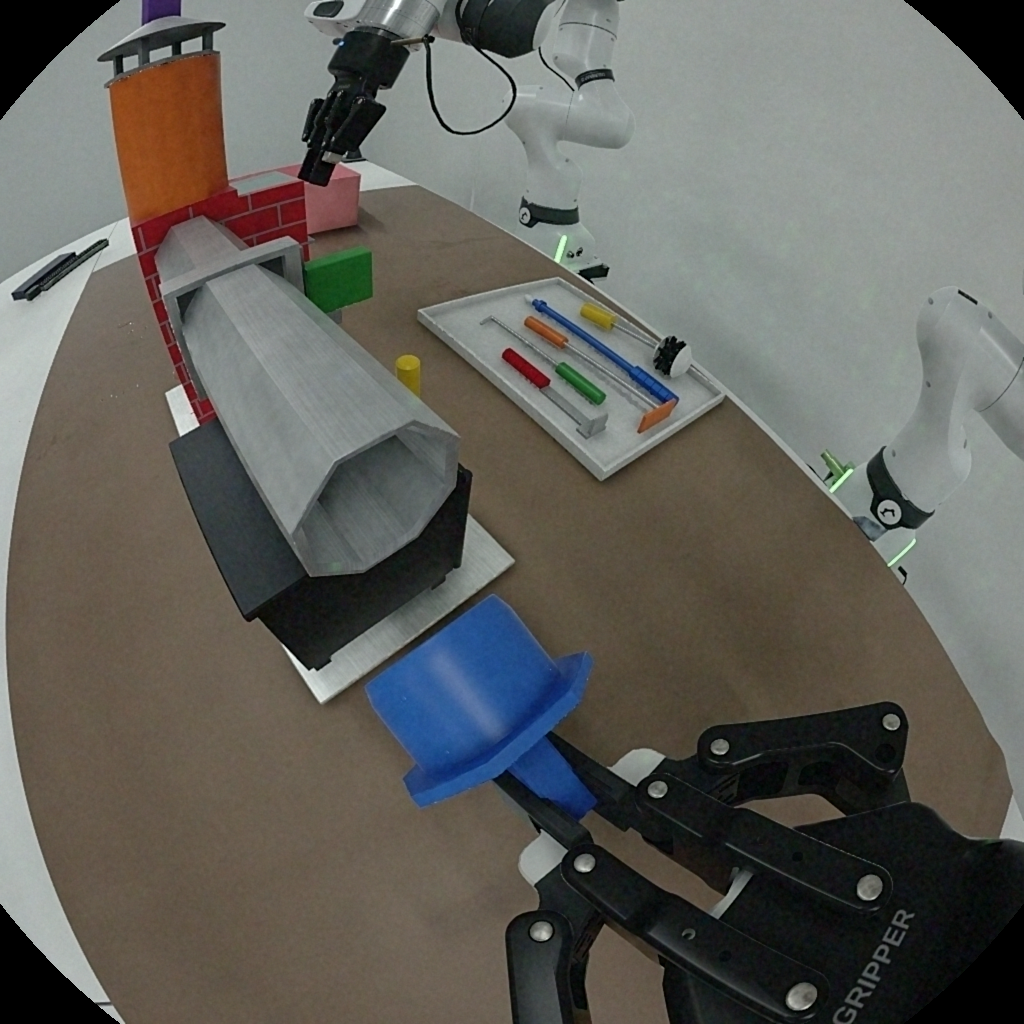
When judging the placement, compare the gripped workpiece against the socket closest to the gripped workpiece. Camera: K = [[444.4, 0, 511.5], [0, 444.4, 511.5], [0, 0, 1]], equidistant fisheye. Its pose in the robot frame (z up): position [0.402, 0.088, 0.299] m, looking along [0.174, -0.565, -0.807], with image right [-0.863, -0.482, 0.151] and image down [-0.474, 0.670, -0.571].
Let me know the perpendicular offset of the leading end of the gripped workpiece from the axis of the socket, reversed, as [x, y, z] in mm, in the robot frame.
[-3.6, -11.6, 12.5]
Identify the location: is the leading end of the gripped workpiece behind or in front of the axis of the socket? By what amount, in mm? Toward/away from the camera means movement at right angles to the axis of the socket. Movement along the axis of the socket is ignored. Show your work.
Leading end at x=429, y=640, socket at x=383, y=507
Gap along the axis ≈ 37.4 mm
Pushed straight in, it lands at x=355, y=549
Its miss has a component of 15.0 px away from the viewer
Scale that way ≈ 1.66 px/mm
Offset = 15.0 / 1.66 = 9.0 mm
Answer: 9.0 mm behind
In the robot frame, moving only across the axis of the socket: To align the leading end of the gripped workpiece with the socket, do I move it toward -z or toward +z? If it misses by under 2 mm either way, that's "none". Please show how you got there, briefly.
Move to the right ≈ 14.9 mm, along [-0.29, -0.92, 0.25]
Move away from the viewer ≈ -9.0 mm, along [-0.08, -0.24, -0.97]
z: 14.9 × 0.25 + -9.0 × -0.97 = 12.5 mm
Answer: +z
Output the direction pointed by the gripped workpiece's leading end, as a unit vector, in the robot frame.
[0.92, -0.31, 0.25]
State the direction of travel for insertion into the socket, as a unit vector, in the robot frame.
[0.95, -0.30, 0.00]
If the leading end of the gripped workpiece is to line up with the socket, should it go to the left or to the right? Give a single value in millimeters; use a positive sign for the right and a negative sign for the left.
14.9
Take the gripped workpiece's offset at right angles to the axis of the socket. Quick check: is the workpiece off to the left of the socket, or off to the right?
It's off to the left.
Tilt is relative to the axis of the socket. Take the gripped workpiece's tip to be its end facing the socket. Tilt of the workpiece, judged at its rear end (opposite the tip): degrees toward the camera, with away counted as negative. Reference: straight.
-14°
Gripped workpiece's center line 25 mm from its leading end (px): x=482, y=709
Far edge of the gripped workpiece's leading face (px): x=434, y=638
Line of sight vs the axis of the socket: 59 degrees
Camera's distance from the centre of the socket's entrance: 13.4 cm
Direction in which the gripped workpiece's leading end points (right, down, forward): [-0.60, -0.79, 0.14]
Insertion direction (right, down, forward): [-0.68, -0.65, 0.34]
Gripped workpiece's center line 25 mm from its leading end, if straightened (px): x=488, y=707
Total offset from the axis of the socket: 17.4 mm
